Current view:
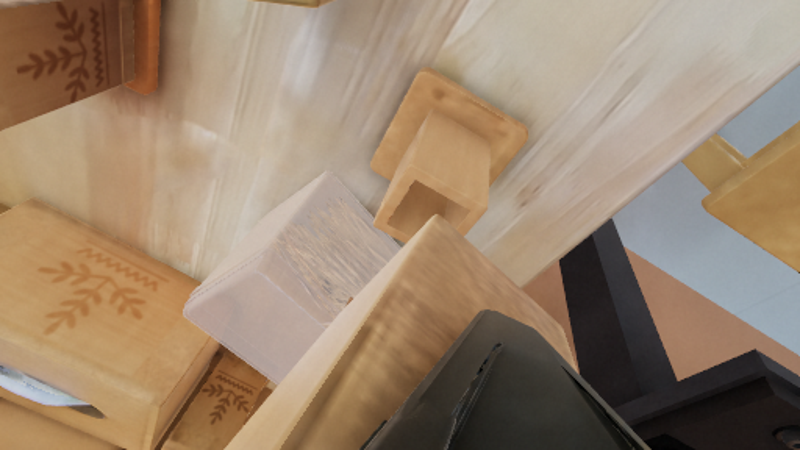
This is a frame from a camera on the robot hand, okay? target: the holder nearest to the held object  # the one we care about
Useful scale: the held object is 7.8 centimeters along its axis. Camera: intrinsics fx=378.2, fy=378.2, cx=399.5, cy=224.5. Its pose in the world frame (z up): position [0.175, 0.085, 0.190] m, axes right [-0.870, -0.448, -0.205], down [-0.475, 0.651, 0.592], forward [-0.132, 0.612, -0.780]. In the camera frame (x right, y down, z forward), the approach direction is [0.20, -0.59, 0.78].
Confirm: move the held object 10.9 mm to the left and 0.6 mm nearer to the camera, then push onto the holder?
Not yet. Tilt the held object's tail end 5° to the right and 22° further from the camera, pivoting on its leading end. Turn it 8° anticlockwise, as seen from its tail end. Then make that move, and push it straight on.
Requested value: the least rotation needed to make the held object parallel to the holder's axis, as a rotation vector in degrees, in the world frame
[-19, -13, 0]
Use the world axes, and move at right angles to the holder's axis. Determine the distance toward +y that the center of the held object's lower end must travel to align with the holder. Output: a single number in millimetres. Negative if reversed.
3.5
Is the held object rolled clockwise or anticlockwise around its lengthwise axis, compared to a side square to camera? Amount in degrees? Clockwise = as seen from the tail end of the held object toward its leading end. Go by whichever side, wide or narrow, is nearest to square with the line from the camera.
29° clockwise
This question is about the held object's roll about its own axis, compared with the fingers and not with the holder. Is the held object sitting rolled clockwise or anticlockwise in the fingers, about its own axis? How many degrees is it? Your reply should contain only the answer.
7° clockwise
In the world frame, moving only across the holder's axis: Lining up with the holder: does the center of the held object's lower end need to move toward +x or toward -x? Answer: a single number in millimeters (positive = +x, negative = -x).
10.3
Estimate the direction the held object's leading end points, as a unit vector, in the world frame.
[-0.21, 0.32, -0.92]
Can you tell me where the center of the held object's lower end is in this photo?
(442, 321)
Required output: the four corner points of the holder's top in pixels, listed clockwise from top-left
(409, 162), (490, 208), (441, 264), (370, 226)
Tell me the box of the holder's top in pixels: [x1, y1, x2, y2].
[370, 162, 490, 264]
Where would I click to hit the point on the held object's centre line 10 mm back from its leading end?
(437, 341)
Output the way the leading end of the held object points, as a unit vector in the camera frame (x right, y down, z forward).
[0.23, -0.24, 0.94]
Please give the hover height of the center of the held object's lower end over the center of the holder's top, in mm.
43.0
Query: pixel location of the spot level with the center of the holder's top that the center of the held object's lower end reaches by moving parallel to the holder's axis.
(456, 225)
